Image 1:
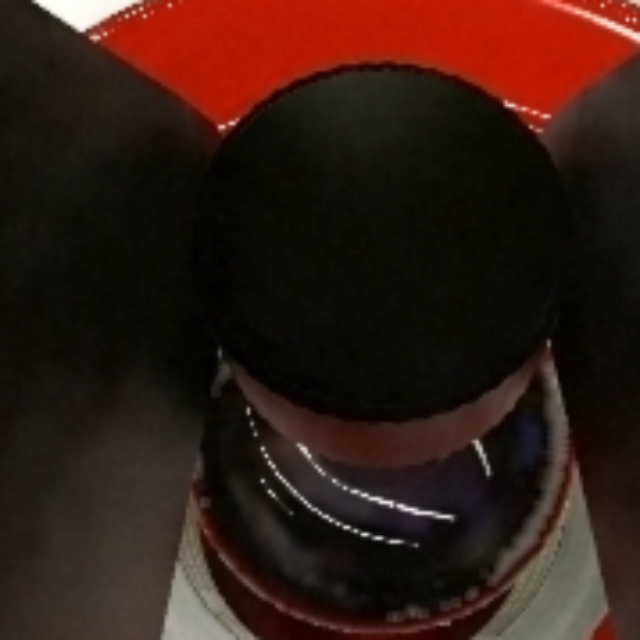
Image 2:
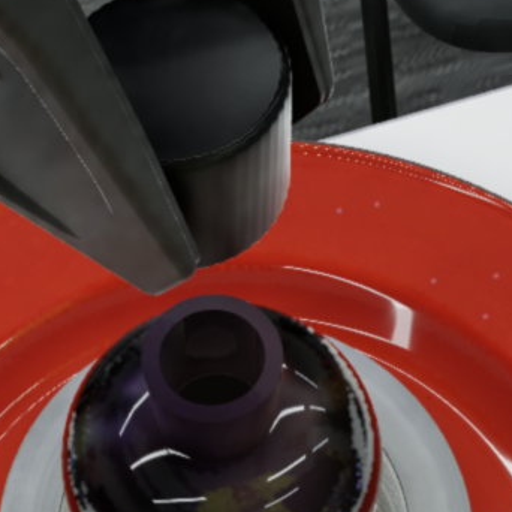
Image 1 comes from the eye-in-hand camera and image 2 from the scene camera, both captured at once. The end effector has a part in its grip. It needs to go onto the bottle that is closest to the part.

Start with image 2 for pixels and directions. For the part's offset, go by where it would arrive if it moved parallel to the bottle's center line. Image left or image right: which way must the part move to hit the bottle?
Image right
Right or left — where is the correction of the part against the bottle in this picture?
Right
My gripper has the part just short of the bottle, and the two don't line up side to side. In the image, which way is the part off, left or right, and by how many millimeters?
Left, 1.9 mm
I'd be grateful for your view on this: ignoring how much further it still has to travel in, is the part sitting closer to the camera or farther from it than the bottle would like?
farther
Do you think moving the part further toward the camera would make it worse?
No
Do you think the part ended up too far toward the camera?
No
